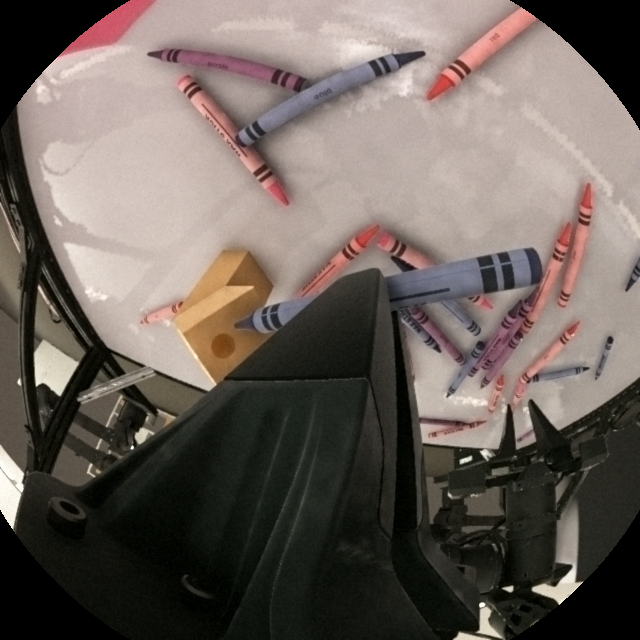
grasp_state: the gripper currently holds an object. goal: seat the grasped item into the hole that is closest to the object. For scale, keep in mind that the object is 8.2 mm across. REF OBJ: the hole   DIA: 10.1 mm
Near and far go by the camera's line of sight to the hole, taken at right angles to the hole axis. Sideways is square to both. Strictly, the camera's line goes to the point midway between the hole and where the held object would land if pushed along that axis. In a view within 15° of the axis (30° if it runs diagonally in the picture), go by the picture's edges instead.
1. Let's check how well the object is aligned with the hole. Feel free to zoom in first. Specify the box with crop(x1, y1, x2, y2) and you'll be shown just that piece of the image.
crop(180, 280, 310, 410)
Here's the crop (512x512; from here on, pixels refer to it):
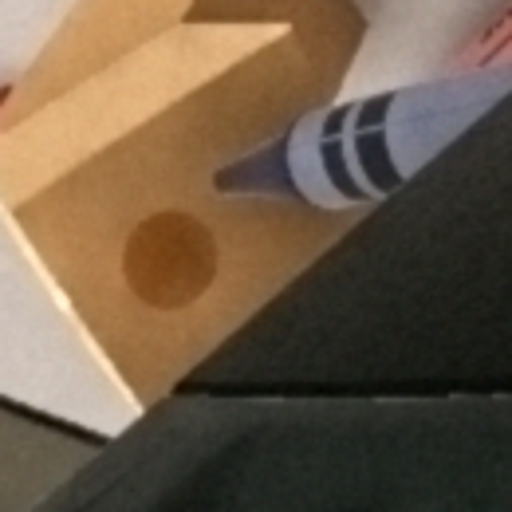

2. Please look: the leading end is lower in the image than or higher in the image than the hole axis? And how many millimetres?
9.0 mm higher

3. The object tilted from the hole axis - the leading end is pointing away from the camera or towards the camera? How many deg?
8.4 degrees towards

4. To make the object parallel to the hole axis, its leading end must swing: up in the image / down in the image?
up

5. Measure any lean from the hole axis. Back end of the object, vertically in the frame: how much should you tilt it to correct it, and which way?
21.9°, down

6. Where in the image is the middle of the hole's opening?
x=171, y=260

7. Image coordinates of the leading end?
x=220, y=181

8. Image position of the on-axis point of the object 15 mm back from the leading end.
x=329, y=157

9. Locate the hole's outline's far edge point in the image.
x=212, y=282

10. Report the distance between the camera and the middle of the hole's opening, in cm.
10.3 cm

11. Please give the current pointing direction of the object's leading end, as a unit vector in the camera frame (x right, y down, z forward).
[-0.82, 0.15, 0.55]

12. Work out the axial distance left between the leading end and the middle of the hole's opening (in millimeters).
7.2

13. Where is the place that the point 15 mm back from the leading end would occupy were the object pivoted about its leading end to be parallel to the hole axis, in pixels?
x=283, y=208

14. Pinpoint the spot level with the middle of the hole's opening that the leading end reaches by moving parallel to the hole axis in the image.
x=196, y=171
